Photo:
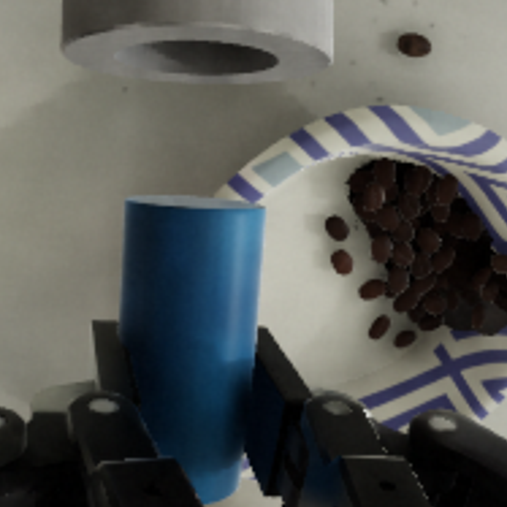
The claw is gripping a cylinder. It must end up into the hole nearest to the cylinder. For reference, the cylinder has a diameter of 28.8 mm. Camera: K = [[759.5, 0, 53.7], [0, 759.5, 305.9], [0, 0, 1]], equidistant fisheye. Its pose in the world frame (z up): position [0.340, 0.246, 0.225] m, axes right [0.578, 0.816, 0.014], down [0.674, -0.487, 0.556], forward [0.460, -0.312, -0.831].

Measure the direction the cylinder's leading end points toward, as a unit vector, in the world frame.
[-0.74, 0.57, -0.35]
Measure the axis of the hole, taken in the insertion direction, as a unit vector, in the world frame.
[-0.70, 0.55, -0.45]
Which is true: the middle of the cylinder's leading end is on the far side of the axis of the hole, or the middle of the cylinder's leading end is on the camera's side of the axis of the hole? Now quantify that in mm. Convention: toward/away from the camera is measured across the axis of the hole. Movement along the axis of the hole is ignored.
Hard to tell from this view: probably between 1.0 mm to the camera's side and 11.0 mm to the far side. I'd look again from closer, or from another side.
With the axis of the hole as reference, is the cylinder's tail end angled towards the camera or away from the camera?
Away
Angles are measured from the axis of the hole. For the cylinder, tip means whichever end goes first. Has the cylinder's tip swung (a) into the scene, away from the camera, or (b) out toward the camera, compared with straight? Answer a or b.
b
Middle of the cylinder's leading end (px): [195, 201]
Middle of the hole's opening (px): [196, 59]
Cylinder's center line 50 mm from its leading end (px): [179, 435]
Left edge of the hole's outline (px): [115, 57]
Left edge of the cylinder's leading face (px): [124, 197]
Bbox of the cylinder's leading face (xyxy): [124, 195, 266, 209]
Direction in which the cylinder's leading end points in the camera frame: [0.03, -0.97, -0.23]
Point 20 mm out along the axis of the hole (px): [194, 158]
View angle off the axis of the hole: 78°
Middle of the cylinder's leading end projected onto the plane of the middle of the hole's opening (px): [199, 62]
